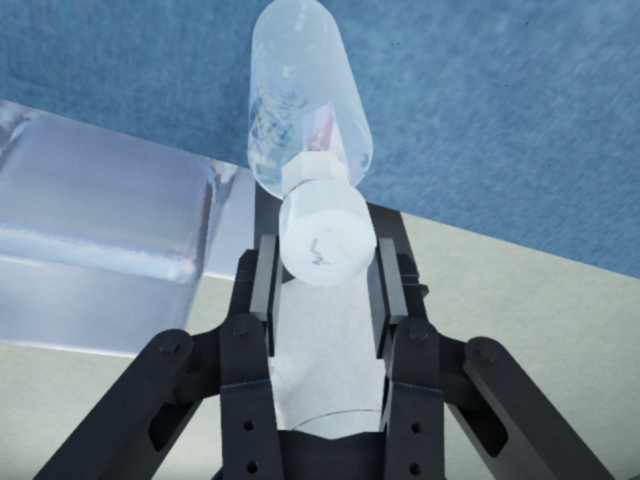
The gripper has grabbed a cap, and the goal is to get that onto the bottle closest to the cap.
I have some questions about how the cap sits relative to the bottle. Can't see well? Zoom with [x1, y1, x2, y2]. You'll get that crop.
[250, 140, 400, 290]
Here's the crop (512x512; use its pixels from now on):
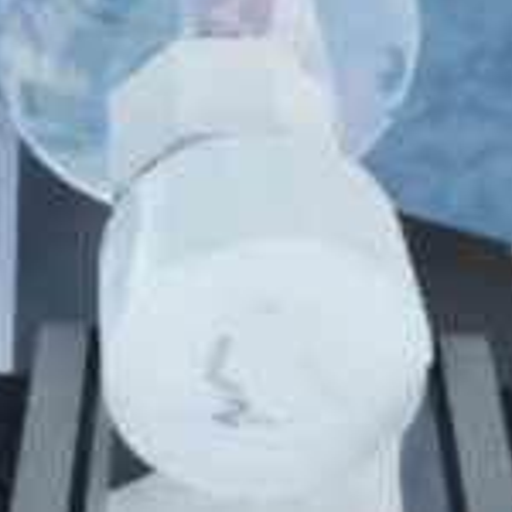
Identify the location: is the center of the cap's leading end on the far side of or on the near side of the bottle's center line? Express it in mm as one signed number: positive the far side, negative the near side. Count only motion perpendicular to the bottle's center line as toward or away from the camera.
0.5
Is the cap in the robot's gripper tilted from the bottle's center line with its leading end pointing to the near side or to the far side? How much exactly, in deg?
Far side, 7.2°
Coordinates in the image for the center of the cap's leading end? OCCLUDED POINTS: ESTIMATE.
(250, 257)
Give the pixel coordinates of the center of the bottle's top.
(231, 225)
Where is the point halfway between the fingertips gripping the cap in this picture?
(260, 432)
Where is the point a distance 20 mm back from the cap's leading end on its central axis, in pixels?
(267, 373)
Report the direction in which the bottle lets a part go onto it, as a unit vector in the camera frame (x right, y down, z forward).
[-0.08, -0.71, 0.70]
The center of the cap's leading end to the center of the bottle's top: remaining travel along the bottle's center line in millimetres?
5.0 mm
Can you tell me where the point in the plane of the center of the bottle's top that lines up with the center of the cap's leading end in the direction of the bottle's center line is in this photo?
(246, 227)
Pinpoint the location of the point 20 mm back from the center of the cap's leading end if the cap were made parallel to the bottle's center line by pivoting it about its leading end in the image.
(267, 392)
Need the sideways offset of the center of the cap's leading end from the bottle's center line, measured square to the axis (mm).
1.7 mm
